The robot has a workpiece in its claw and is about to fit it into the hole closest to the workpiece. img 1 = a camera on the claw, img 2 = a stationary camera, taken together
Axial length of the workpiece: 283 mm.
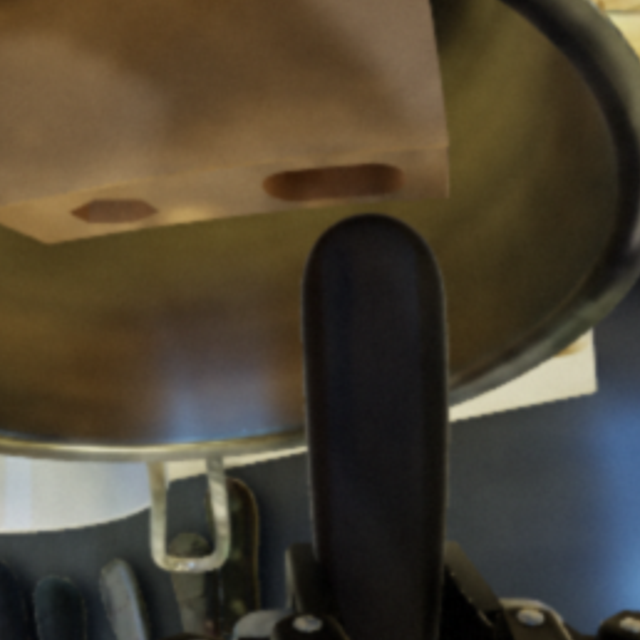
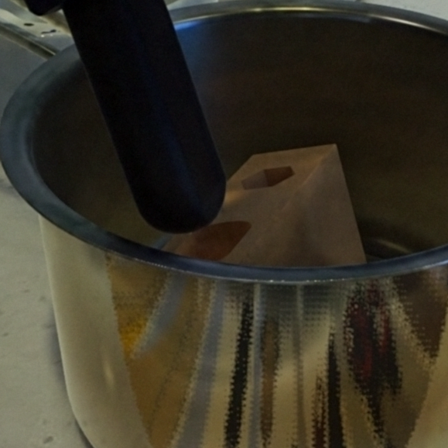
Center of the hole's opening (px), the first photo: [334, 183]
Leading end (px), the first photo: [368, 214]
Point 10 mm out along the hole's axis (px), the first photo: [337, 227]
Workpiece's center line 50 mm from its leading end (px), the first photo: [379, 452]
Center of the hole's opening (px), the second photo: [209, 243]
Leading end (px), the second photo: [196, 228]
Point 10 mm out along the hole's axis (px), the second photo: [199, 213]
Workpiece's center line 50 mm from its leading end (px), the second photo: [133, 66]
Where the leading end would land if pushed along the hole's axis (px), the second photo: [204, 253]
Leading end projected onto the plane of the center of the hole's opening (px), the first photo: [365, 178]

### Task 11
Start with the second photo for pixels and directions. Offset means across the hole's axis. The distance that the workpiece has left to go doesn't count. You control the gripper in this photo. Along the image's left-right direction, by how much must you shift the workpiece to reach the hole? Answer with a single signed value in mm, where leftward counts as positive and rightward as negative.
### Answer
-2.2 mm

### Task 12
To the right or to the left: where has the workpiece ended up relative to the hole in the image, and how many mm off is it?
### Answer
To the left, 2.2 mm

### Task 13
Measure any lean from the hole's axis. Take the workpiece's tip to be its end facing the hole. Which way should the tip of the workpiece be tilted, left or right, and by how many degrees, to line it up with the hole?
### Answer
Left, 3 degrees

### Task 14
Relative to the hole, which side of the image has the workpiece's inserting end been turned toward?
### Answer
Right

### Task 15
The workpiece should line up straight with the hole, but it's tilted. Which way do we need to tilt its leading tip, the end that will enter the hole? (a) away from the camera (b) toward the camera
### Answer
a

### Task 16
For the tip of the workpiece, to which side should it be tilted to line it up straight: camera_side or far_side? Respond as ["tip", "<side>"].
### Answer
["tip", "far_side"]

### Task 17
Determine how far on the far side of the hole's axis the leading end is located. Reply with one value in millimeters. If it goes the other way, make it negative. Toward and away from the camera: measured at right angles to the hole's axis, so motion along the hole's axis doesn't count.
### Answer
-6.6

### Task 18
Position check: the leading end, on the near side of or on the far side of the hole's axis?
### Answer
Near side

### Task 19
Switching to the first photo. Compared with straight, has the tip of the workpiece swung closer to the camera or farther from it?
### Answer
closer
